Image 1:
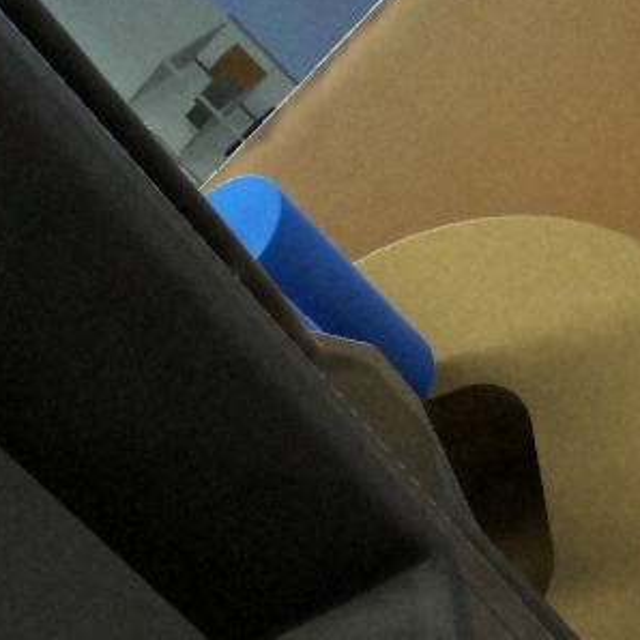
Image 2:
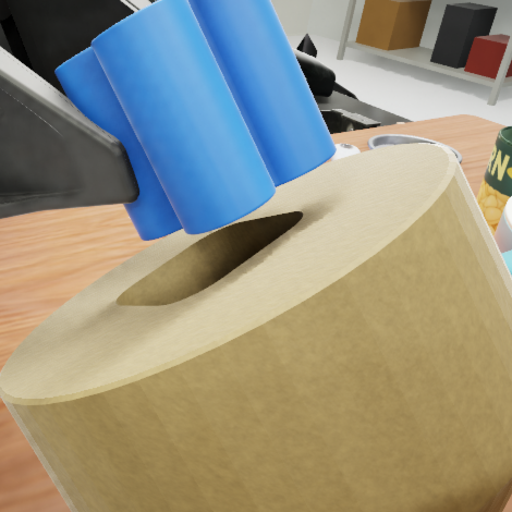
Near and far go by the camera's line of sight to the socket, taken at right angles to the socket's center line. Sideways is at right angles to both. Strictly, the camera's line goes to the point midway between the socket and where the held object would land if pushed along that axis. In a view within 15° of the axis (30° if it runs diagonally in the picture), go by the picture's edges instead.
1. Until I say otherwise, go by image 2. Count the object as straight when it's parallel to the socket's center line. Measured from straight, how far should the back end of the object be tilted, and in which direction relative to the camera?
2°, away from the camera
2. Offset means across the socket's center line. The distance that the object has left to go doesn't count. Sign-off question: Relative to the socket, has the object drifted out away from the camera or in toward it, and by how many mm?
In toward the camera, 3 mm
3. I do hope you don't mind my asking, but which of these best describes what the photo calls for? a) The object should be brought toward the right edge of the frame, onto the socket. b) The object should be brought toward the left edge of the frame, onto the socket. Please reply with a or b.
b
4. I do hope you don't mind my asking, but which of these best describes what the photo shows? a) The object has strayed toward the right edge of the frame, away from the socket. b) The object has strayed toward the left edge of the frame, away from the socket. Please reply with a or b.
a
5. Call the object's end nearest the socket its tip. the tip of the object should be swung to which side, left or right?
right
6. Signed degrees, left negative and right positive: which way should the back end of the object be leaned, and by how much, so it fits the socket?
-2°
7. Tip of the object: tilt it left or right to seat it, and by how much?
Right by 2°
